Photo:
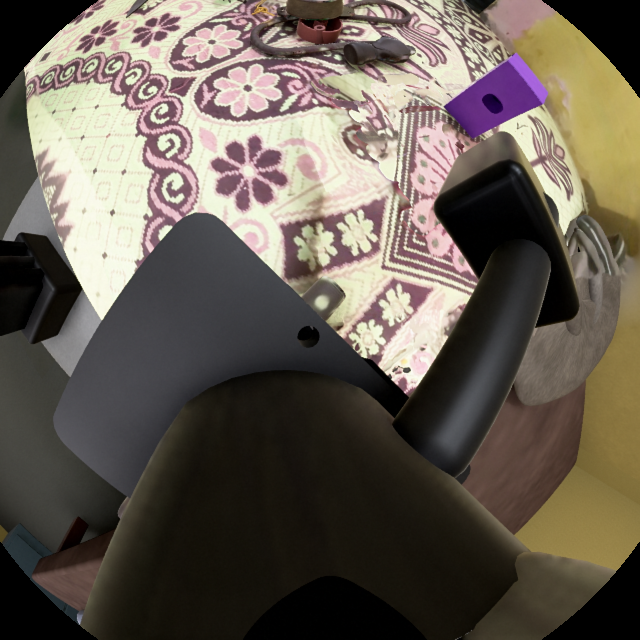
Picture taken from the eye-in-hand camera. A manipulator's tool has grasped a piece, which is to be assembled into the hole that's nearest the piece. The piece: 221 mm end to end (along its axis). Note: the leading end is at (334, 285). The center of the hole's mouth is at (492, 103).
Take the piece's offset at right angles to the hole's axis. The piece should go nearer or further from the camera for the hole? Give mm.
Nearer, 14.0 mm.
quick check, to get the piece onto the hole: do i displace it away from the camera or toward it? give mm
toward the camera, 14.0 mm
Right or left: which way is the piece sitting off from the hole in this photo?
left
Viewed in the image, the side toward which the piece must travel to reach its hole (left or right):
Right
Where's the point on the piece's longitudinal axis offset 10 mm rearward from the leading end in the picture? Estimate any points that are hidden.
(323, 298)
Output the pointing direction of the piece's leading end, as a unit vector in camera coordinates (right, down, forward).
[0.66, -0.73, 0.16]
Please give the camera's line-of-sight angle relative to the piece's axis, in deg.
73.4
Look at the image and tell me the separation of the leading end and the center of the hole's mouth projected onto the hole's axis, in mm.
222.0
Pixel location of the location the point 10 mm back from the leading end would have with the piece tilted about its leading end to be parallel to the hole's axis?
(324, 299)
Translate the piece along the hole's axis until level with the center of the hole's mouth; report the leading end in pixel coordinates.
(481, 109)
